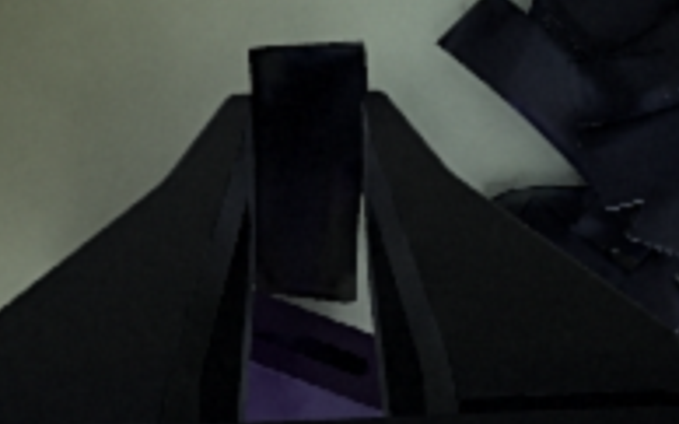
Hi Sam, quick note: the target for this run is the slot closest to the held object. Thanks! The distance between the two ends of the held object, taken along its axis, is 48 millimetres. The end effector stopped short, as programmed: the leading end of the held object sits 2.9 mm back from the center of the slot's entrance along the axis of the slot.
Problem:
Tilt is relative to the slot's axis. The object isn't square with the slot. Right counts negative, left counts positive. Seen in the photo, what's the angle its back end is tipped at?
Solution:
12°

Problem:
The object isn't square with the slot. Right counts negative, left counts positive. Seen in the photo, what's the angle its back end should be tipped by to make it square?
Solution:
-12°

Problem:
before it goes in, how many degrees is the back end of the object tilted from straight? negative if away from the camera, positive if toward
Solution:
+9°

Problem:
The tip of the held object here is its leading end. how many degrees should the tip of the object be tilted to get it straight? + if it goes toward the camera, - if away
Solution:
+9°

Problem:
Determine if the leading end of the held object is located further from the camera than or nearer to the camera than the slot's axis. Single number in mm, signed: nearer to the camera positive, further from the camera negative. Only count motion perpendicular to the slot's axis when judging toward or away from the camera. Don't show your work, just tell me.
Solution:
-5.7

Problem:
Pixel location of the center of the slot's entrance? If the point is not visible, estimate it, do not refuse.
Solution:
(311, 347)

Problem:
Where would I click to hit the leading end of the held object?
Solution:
(305, 297)

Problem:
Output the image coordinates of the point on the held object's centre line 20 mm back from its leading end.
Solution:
(309, 200)

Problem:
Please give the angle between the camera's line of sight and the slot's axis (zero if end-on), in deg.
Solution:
45

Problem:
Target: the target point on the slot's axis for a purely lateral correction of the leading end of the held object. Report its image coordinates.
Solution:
(317, 333)

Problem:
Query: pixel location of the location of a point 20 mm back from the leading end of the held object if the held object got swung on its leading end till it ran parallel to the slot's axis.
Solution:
(344, 195)

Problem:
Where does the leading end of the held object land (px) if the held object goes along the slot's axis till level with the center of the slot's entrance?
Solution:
(299, 311)
